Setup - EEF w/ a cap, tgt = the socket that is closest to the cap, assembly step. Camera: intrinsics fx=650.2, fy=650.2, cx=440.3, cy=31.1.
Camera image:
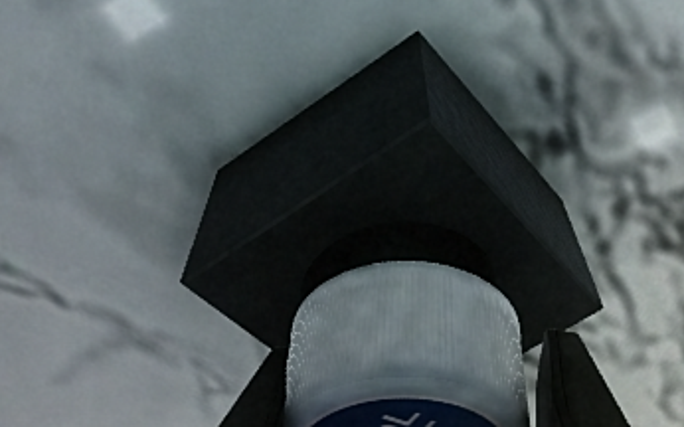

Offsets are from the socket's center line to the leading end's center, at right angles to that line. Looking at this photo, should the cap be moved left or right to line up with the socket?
It should be moved left.
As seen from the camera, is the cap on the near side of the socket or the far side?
near
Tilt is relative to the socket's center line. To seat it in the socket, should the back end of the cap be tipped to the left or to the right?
right
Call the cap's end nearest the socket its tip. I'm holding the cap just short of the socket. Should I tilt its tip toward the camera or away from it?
Away from the camera.
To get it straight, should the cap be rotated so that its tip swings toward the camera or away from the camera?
Away from the camera
